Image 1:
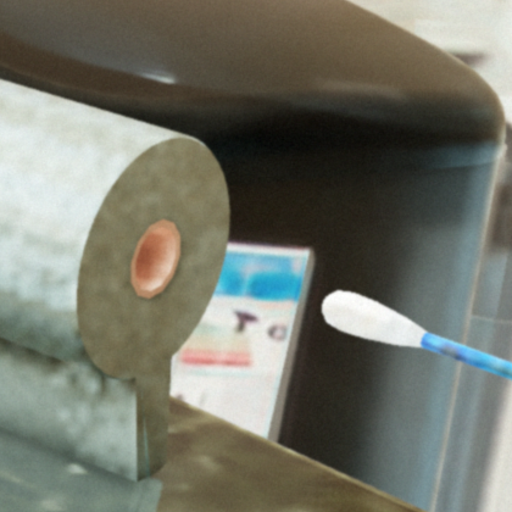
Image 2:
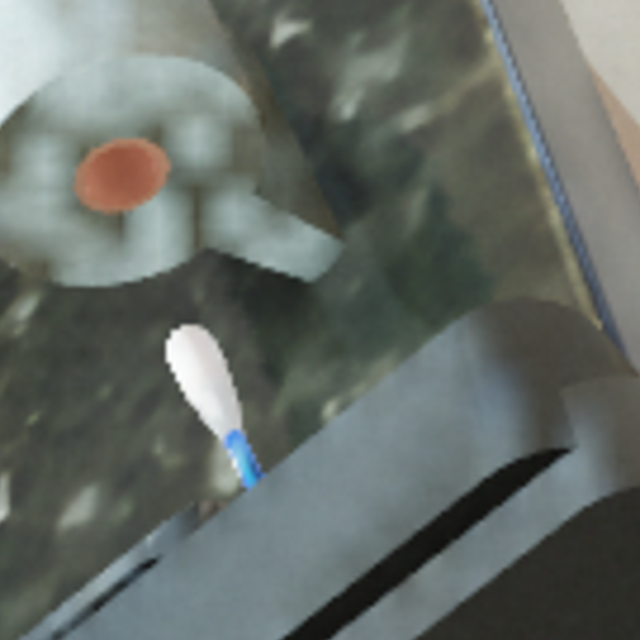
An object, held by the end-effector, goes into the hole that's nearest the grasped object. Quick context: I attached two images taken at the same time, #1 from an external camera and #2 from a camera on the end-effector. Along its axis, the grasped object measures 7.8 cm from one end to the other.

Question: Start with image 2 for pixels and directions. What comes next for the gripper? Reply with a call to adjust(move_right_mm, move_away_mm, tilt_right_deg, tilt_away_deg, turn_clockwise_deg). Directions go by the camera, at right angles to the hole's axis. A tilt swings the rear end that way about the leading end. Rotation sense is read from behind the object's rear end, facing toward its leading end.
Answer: adjust(-0.3, 1.7, -4, -1, 0)
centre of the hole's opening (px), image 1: (155, 259)
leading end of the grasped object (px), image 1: (324, 303)
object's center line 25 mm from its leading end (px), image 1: (478, 359)
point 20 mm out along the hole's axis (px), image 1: (264, 295)
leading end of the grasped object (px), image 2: (182, 332)
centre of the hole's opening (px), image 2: (121, 175)
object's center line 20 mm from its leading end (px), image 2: (244, 460)
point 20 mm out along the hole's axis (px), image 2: (162, 285)
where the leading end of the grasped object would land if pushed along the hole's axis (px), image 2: (120, 165)
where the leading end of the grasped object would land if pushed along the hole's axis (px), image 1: (161, 248)

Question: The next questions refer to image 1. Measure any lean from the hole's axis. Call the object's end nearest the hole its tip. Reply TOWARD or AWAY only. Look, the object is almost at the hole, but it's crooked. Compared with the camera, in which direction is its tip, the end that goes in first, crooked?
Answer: TOWARD
